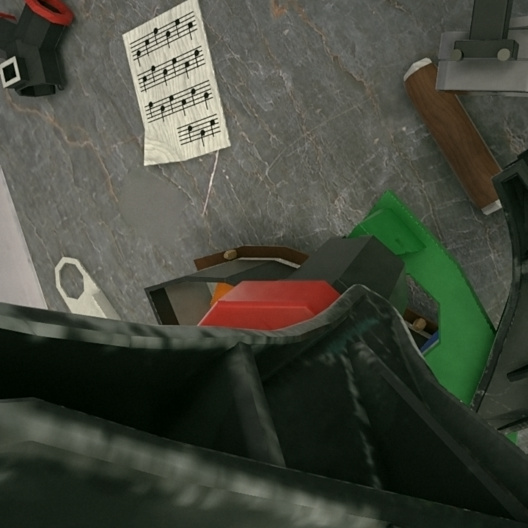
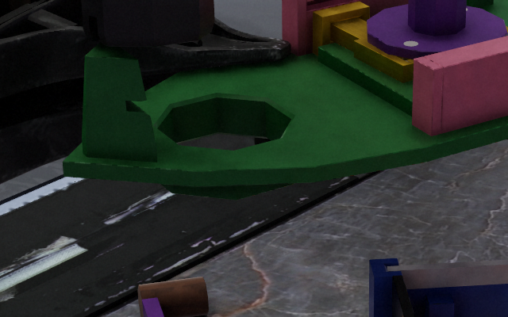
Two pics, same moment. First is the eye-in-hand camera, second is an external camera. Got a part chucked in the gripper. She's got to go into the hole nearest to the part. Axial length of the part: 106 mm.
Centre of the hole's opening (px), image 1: [391, 319]
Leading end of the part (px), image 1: [357, 280]
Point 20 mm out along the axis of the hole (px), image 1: [377, 331]
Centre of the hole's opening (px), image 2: [225, 121]
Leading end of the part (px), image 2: [149, 36]
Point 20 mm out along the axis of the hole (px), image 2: [223, 69]
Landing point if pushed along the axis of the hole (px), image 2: [155, 140]
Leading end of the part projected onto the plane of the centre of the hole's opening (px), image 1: [388, 263]

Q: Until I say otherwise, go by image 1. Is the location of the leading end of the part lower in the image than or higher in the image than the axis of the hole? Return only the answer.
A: Higher

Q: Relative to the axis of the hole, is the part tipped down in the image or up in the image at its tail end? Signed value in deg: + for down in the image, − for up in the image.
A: 4.1

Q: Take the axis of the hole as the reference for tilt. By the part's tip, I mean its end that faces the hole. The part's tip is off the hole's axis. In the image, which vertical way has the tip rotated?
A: Up

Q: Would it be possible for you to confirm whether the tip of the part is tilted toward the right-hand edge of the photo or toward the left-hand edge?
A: It is tilted toward the left-hand edge.

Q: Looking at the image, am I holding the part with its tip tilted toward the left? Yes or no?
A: Yes

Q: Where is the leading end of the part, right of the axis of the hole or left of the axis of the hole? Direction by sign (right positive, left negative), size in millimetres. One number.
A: -3.0
